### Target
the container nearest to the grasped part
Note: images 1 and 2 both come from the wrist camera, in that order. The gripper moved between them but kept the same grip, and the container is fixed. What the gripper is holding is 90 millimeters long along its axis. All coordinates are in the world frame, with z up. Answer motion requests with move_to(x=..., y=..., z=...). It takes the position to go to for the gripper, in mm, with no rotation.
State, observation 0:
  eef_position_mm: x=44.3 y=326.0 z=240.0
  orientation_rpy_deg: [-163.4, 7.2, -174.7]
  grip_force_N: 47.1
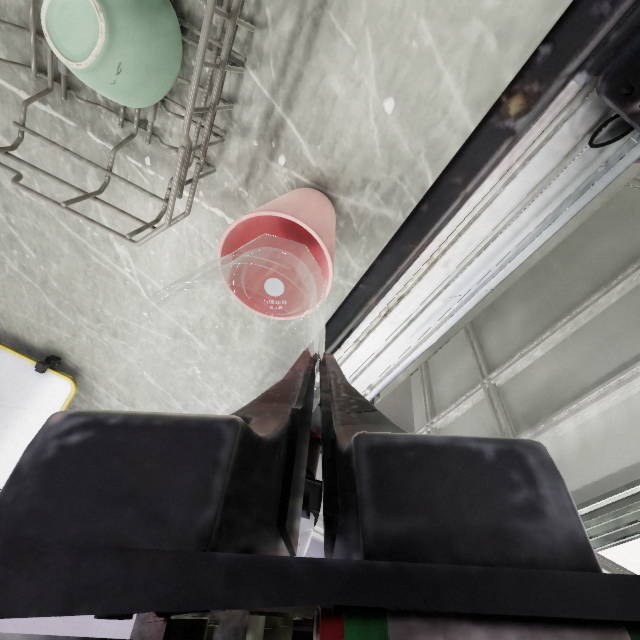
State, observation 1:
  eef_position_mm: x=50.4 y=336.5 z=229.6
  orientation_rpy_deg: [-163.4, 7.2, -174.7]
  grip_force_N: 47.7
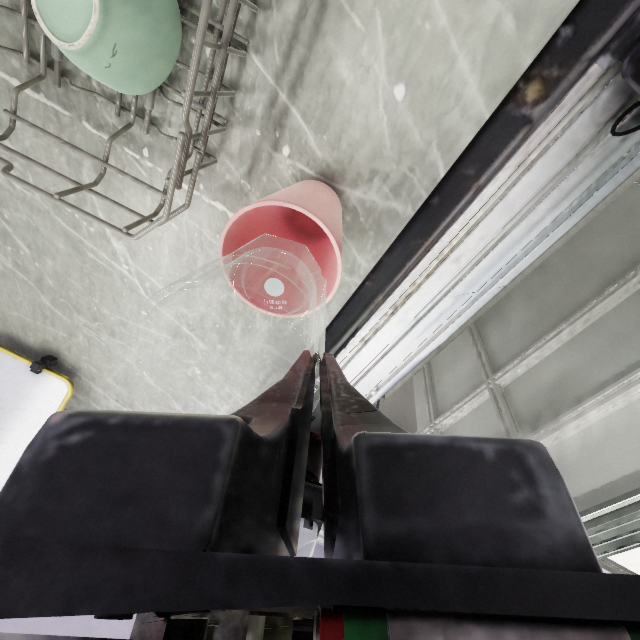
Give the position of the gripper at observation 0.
x=44.3 y=326.0 z=240.0
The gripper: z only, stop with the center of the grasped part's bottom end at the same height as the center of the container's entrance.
move_to(x=50.4, y=336.5, z=208.5)
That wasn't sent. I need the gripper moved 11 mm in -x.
move_to(x=39.4, y=336.5, z=229.6)
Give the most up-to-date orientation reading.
[-163.4, 7.2, -174.7]
